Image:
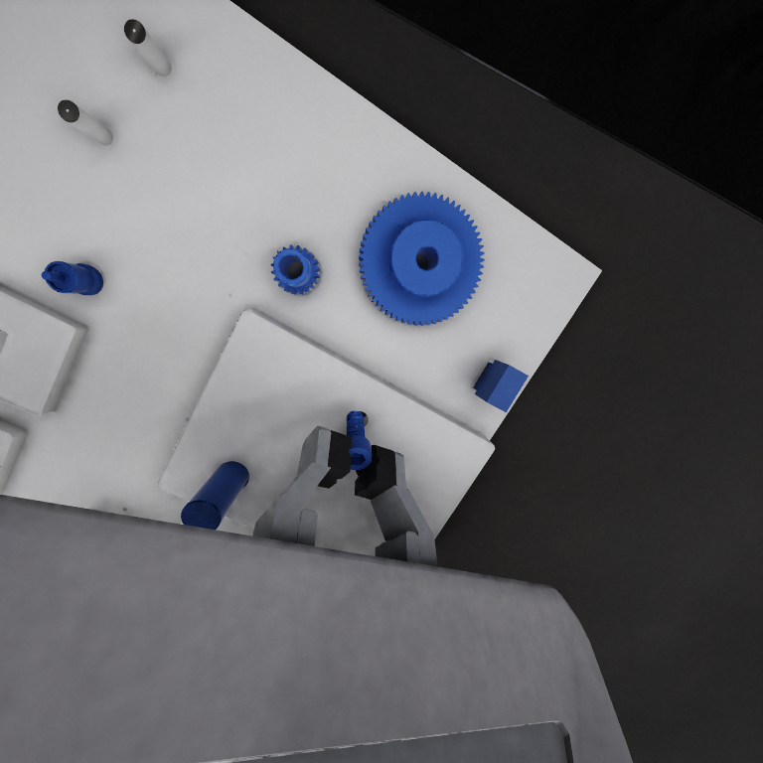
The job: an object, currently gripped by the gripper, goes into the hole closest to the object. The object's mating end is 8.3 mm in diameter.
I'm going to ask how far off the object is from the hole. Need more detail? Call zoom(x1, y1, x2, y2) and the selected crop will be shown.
zoom(300, 370, 410, 480)
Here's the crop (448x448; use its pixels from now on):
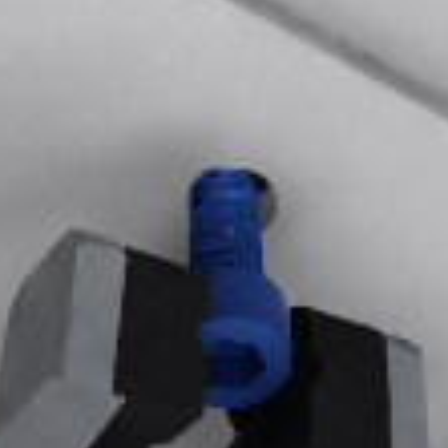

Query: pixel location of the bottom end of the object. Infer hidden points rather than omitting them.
(222, 192)

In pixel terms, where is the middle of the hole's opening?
(242, 203)

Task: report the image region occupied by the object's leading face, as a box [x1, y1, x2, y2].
[188, 164, 257, 218]

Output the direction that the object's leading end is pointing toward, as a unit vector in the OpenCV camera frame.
[-0.09, -0.53, 0.84]

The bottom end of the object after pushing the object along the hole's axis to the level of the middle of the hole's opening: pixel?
(222, 165)

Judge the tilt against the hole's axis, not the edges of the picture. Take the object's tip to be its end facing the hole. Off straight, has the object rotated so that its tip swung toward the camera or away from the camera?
Toward the camera

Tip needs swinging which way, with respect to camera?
Away from the camera.

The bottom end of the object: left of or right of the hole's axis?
Left

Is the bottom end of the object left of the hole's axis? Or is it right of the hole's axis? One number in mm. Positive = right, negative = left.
-2.4

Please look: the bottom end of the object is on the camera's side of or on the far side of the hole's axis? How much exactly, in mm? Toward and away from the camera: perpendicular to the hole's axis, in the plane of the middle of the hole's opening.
Camera's side, 5.3 mm
